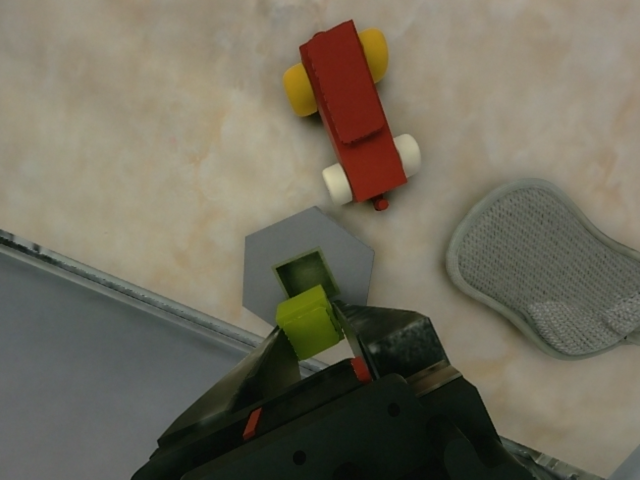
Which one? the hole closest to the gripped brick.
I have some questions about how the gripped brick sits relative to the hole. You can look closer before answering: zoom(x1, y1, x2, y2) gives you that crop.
zoom(190, 220, 390, 420)
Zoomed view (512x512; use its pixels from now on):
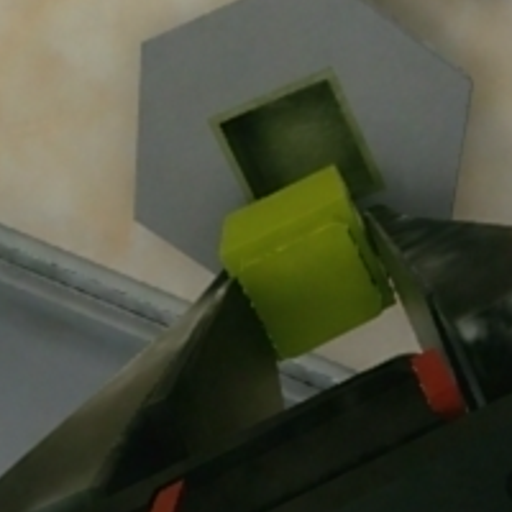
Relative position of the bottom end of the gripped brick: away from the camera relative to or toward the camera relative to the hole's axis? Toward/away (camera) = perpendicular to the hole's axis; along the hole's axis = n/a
Away
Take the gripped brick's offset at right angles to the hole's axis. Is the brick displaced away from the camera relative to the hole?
Yes
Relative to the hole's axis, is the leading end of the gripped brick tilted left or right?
Left
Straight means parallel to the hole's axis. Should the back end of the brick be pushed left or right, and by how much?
Left, 9.2°
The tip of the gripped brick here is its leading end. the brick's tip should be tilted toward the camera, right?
yes
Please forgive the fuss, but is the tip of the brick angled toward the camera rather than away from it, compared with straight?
No
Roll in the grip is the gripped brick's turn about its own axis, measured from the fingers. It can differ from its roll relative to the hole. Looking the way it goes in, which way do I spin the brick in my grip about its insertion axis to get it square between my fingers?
Clockwise
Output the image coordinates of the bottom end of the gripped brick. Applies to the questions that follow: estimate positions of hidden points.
x=305, y=239
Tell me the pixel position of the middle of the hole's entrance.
x=296, y=153
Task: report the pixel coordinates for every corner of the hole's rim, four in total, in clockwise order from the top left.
x=217, y=123, x=327, y=77, x=375, y=183, x=268, y=225
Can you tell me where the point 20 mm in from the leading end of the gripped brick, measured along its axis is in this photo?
x=311, y=283
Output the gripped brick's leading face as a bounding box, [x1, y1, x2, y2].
[224, 163, 381, 312]
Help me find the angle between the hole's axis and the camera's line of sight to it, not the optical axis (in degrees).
22.1 degrees
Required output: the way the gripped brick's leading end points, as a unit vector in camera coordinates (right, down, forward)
[-0.13, -0.16, 0.98]
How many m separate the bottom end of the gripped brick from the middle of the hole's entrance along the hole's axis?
0.006 m
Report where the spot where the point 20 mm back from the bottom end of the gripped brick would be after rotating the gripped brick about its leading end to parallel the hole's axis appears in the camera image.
x=297, y=285
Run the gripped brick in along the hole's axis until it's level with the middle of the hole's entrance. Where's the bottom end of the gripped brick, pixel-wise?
x=307, y=228
